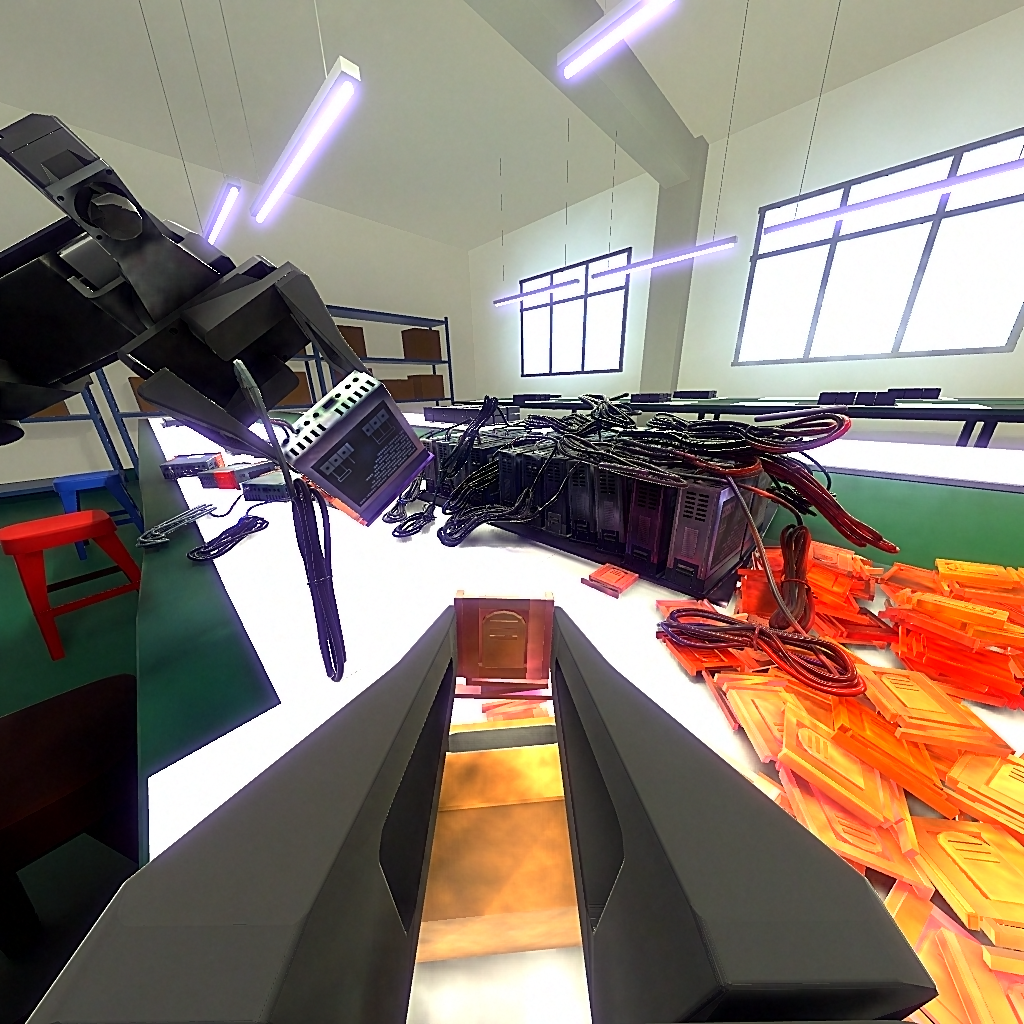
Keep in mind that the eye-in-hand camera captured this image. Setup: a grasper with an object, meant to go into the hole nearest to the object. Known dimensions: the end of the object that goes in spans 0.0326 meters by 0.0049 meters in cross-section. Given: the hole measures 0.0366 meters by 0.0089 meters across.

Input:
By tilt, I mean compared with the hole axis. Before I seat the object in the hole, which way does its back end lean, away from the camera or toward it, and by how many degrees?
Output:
Toward the camera, by 14 degrees.
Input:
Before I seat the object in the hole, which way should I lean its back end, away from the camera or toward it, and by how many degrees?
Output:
Away from the camera, by 14 degrees.
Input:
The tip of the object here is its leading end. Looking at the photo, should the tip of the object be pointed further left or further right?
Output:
It should be pointed further right.
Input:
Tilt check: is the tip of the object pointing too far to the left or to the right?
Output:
left
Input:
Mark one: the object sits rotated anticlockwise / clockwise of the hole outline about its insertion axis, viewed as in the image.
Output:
clockwise
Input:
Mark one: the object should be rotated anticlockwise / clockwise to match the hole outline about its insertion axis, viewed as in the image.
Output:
anticlockwise
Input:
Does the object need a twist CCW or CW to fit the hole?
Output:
It needs a 2° twist CCW.
